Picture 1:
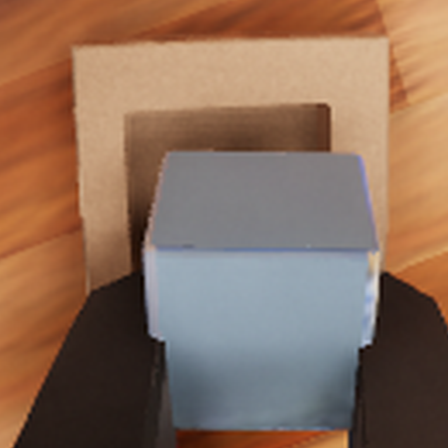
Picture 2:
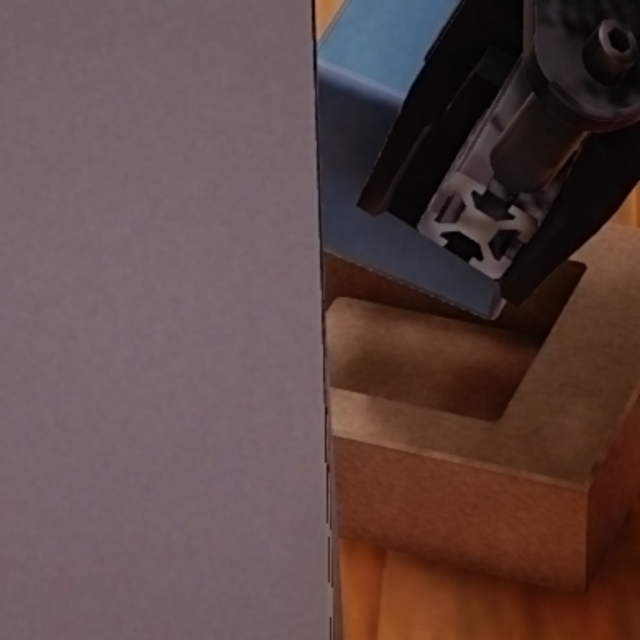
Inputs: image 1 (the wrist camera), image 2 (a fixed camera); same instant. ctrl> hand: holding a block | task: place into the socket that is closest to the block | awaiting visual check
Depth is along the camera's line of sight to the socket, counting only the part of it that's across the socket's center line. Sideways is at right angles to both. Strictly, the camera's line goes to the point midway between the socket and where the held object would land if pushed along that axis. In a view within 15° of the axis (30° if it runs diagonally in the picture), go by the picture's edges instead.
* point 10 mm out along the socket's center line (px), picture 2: (411, 247)
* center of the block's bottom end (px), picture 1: (263, 235)
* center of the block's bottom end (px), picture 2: (426, 201)
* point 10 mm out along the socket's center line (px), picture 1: (238, 223)
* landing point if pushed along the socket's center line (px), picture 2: (427, 300)
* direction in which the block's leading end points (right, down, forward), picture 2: [-0.09, 0.62, 0.78]
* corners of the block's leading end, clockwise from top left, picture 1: (164, 148), (363, 151), (352, 314), (172, 312)
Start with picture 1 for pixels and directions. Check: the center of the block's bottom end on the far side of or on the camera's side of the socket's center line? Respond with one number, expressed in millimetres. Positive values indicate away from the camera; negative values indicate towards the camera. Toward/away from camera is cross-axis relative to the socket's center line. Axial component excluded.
+2
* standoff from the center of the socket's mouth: 15 mm
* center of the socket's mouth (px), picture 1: (231, 208)
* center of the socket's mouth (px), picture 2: (412, 313)
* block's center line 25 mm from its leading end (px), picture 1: (261, 329)
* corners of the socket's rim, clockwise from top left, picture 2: (334, 213), (589, 263), (497, 423), (229, 365)
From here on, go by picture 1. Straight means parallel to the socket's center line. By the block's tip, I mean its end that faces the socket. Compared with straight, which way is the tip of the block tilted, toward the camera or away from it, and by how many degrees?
Toward the camera, 9°
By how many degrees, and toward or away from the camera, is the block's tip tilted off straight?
9 degrees, toward the camera.
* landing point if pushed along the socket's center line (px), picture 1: (250, 212)
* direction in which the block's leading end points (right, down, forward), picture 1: [-0.05, -0.50, 0.87]
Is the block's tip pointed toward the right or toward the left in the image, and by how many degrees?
Toward the right, 14°
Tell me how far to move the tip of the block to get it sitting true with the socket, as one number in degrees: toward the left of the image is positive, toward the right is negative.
14°
